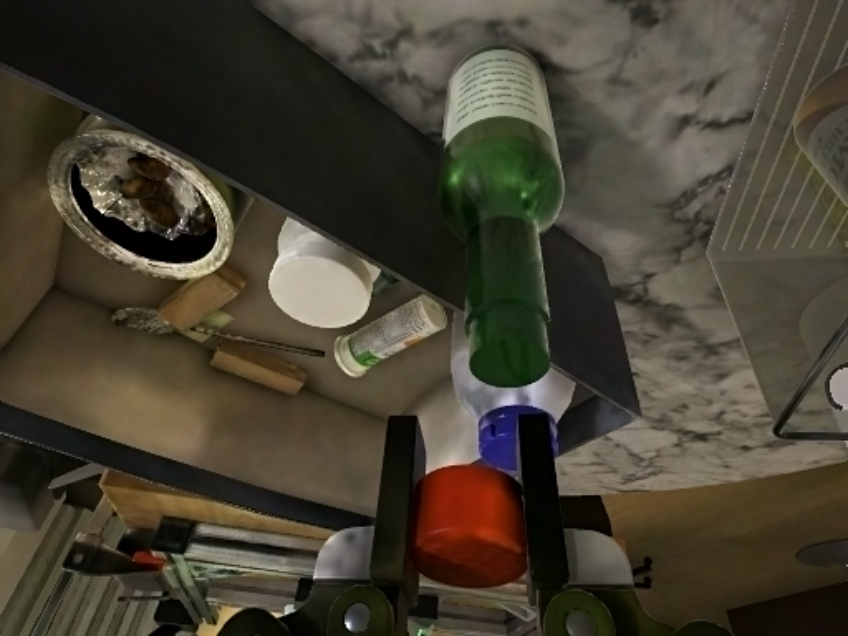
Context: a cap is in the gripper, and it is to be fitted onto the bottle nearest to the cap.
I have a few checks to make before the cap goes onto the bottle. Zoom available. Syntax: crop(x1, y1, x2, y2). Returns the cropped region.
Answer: crop(360, 286, 710, 636)
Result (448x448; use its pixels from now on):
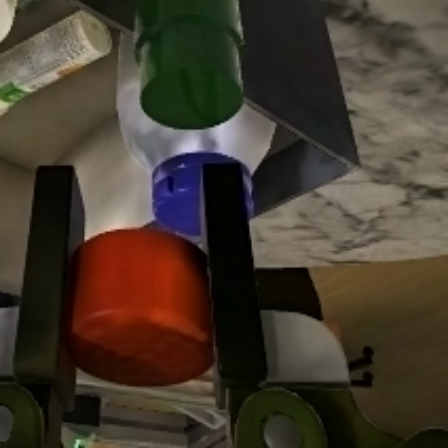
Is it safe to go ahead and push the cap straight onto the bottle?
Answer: Not yet. Swing the cap's rear end 8 degrees away from the viewer, pivoting on its leading end. Move the cap 10.7 mm to the right and 2.4 mm away from the viewer. Then slide it straight on.
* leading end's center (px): x=140, y=269
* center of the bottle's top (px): x=191, y=100
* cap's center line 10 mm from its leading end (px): x=139, y=323
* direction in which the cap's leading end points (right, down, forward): [0.08, -0.64, 0.77]
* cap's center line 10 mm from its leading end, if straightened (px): x=139, y=327
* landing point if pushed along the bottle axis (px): x=142, y=94
